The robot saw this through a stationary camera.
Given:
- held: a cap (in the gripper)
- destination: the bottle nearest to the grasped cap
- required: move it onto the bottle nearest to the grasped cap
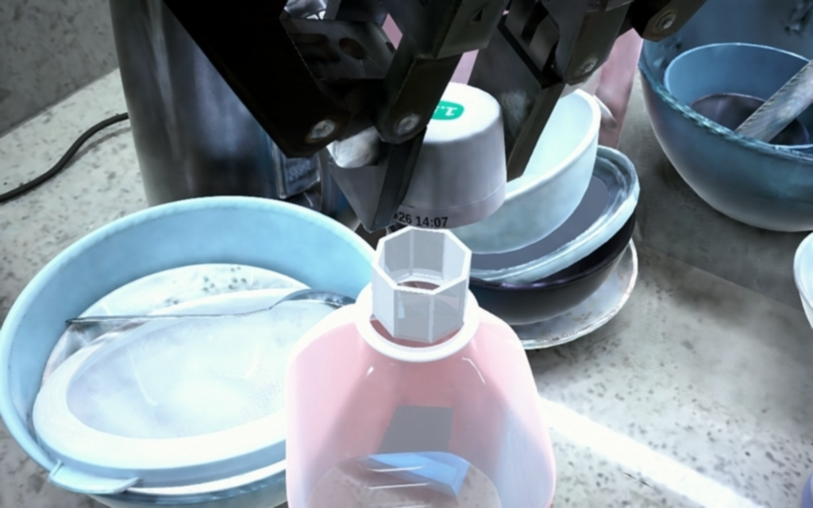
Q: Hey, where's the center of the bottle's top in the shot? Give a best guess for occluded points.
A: (421, 258)
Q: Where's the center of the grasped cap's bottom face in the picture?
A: (439, 192)
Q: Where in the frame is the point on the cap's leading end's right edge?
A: (506, 191)
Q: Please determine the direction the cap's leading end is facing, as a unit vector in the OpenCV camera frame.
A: [0.06, 0.80, 0.60]
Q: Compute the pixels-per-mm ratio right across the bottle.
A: 4.0
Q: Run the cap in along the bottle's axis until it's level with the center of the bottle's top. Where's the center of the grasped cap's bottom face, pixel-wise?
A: (436, 252)
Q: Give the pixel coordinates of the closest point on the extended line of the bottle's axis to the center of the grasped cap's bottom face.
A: (424, 198)
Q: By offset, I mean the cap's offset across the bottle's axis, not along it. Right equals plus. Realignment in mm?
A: -3.6 mm
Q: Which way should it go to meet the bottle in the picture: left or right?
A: Left
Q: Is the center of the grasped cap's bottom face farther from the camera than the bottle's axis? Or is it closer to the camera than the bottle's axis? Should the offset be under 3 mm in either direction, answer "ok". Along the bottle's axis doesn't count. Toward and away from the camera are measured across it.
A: ok
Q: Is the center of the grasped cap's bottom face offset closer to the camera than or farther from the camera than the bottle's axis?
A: farther
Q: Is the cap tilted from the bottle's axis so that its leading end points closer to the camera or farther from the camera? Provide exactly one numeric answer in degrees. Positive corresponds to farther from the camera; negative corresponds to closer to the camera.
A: -7
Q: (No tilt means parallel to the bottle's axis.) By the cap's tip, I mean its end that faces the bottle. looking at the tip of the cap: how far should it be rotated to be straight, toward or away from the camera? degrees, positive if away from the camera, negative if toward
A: +7°
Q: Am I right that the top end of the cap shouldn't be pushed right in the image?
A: No
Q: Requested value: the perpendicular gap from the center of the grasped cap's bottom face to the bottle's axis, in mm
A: 4.2
